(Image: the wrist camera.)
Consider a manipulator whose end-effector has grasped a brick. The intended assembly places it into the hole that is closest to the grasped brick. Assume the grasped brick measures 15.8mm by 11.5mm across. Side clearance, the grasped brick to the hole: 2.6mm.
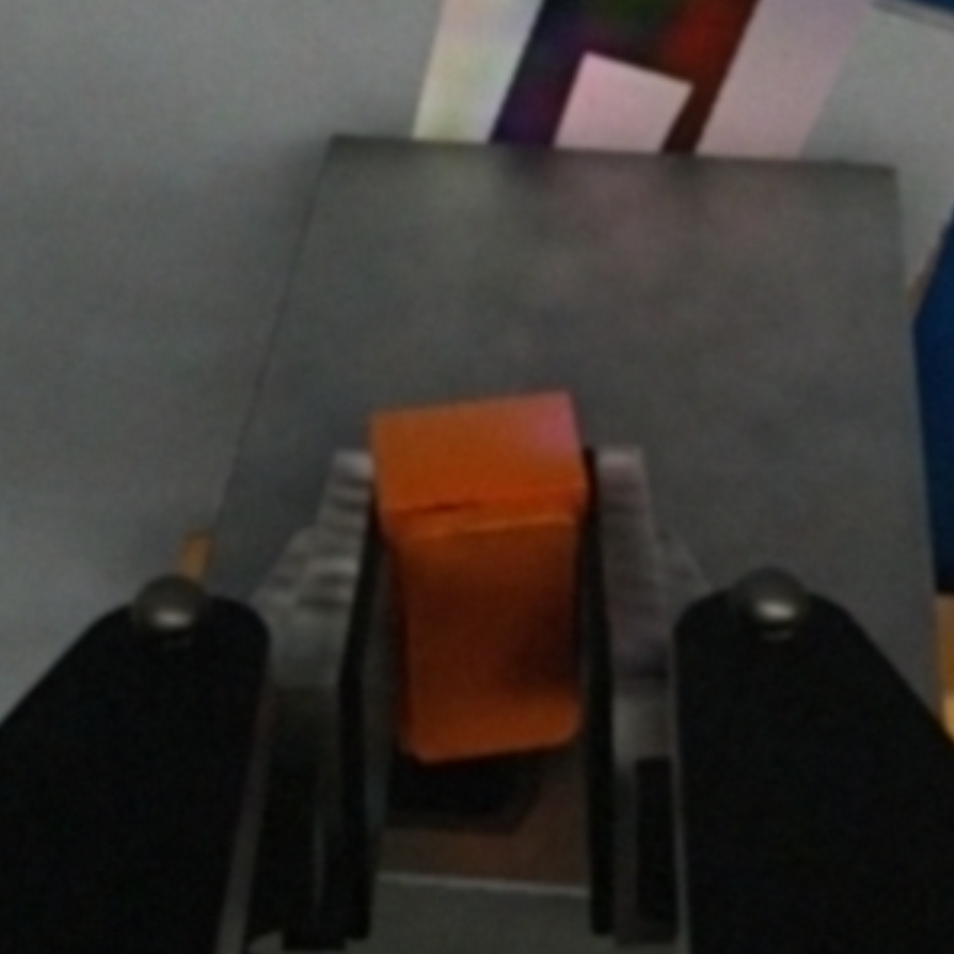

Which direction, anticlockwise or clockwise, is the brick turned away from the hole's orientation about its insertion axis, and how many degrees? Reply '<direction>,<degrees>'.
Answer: anticlockwise,14

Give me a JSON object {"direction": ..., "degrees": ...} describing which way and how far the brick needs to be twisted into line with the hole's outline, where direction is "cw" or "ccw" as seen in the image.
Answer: {"direction": "cw", "degrees": 14}

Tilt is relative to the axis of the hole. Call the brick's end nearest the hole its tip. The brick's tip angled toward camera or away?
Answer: away

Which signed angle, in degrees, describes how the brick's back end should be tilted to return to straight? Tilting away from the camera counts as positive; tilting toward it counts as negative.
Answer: +4°

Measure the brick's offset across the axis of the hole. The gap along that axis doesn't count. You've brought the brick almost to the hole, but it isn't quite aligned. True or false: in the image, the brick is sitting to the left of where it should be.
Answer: False

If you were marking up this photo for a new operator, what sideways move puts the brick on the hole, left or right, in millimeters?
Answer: Left, 7.5 mm

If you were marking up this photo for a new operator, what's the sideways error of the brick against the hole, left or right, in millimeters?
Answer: Right, 7.5 mm
